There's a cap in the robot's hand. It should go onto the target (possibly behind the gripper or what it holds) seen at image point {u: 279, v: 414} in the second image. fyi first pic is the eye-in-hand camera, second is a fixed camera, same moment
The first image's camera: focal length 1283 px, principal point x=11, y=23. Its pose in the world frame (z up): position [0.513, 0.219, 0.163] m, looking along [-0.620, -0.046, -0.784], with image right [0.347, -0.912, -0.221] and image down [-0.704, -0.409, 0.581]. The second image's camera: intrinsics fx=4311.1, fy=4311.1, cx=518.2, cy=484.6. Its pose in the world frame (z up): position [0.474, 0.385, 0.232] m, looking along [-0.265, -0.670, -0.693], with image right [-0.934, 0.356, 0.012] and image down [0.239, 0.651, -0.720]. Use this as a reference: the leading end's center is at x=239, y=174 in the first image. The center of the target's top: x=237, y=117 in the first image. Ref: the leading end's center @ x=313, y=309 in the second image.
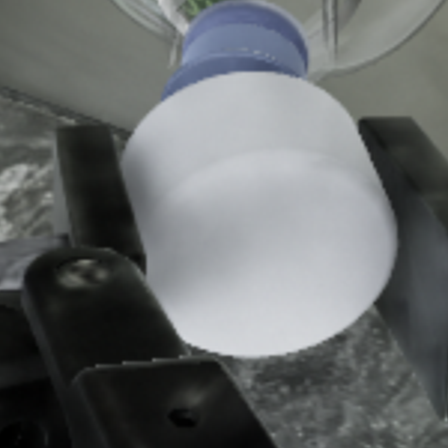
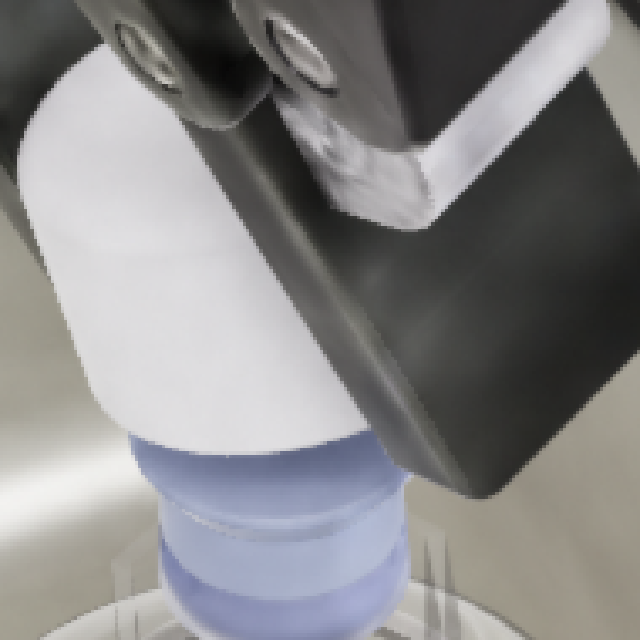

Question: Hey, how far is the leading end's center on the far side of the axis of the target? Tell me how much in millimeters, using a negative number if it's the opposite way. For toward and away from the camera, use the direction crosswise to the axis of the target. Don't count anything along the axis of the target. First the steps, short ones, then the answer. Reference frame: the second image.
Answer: The second image: leading end at x=313, y=309, target at x=279, y=414
The first image: leading end at x=239, y=174, target at x=237, y=117
Let g be the gap along the axis, d the offset away from the second image's camera, and s the offset to the right in the second image
s ≈ 2.6 mm
In the second image it looks 7.1 mm out along the axis: 0.73 g + 0.68 d = 7.1
In the first image it looks 1.2 mm across the axis (right is positive): 0.78 d - 0.63 s = 1.2
Solving: g = 6.3 mm, d = 3.6 mm
=> 3.6

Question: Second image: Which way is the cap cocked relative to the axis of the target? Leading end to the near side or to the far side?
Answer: near side

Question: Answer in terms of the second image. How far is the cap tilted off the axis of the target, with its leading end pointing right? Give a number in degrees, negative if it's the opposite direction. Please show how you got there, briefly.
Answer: Leading end at x=313, y=309
10 mm back along its center line: x=272, y=189
If it were straight, that would be at x=310, y=196
The difference has a component of 37.8 px left
At about 15.1 px/mm, that's 37.8 / 15.1 = 2.5 mm
Its rear end leans asin(2.5 / 10) = 14° that way, so its leading end points right
=> 14
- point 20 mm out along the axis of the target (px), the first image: x=223, y=223
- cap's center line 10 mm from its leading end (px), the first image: x=255, y=223
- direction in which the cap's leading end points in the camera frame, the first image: [-0.04, -0.50, 0.87]
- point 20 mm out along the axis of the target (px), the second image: x=270, y=189
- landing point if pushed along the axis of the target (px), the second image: x=315, y=377
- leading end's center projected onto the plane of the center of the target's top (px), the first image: x=243, y=143

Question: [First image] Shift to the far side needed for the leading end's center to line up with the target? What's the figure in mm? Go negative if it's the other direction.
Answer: -4.3

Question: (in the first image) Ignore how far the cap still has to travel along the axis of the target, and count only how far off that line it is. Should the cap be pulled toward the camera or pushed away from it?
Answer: pulled
